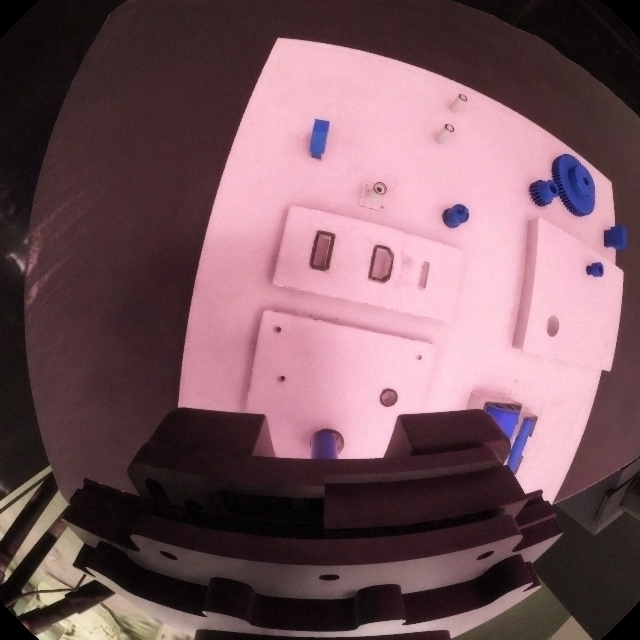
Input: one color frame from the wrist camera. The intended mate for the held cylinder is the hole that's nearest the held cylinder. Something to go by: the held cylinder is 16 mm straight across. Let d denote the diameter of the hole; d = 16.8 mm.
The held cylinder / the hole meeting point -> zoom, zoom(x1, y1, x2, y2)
zoom(280, 390, 380, 490)
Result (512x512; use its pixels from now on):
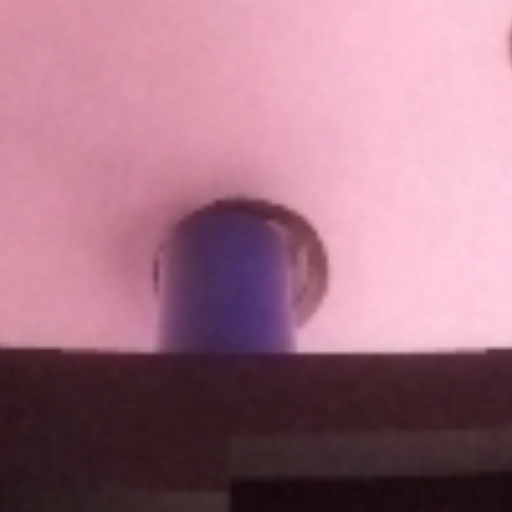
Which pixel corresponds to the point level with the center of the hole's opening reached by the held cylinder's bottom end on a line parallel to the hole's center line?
x=222, y=254
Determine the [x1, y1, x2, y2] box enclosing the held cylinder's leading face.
[160, 207, 288, 316]
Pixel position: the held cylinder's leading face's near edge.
x=214, y=207
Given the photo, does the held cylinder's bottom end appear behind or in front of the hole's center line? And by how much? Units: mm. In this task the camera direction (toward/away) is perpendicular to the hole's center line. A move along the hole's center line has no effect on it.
3.5 mm in front
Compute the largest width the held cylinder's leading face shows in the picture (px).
129
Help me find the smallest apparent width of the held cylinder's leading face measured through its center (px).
109
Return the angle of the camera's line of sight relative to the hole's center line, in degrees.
28
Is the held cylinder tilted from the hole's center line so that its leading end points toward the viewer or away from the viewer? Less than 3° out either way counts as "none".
none
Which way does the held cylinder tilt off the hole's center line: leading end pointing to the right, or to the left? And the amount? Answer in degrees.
4° right
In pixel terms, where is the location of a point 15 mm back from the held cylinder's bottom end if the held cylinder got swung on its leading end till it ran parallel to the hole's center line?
x=234, y=320
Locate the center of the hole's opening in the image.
x=242, y=275
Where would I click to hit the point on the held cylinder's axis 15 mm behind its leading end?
x=224, y=323
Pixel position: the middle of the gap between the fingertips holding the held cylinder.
x=217, y=399
